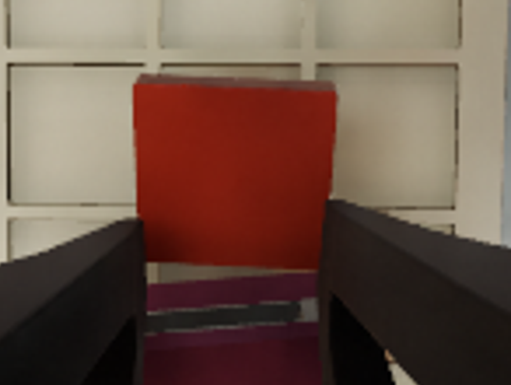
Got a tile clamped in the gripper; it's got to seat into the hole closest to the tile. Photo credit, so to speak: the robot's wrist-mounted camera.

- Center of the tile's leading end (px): x=232, y=260
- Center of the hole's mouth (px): x=211, y=317
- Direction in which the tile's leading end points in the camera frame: [-0.02, 0.86, 0.51]
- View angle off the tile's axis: 60°
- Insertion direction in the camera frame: [0.03, 0.85, 0.52]
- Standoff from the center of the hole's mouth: 9.4 mm
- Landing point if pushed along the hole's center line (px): x=235, y=317
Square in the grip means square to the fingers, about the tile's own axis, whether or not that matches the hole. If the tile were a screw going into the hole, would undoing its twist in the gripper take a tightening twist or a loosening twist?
It would take a loosening twist of 4 degrees.
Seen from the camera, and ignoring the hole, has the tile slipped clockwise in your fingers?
Yes
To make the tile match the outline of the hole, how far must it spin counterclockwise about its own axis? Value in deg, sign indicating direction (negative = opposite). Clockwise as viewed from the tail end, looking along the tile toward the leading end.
9
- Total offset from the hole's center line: 3.4 mm
